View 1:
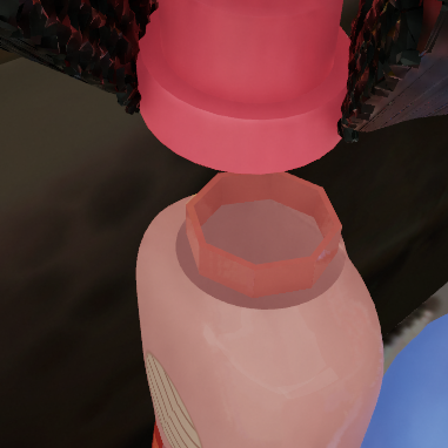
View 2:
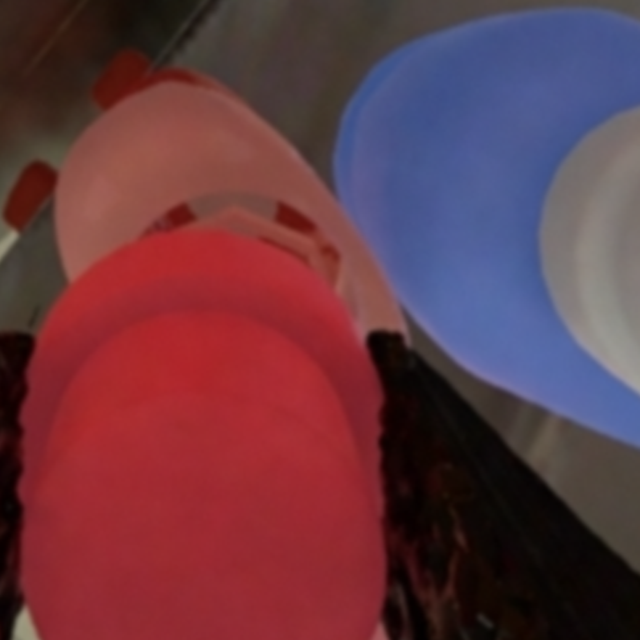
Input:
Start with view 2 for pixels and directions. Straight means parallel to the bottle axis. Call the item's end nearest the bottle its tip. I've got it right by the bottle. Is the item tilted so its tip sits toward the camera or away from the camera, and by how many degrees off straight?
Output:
Tip toward the camera, 7°
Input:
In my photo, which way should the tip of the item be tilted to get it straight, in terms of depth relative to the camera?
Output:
Away from the camera
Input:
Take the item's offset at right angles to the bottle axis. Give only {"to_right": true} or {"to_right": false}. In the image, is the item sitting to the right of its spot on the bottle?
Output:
{"to_right": false}
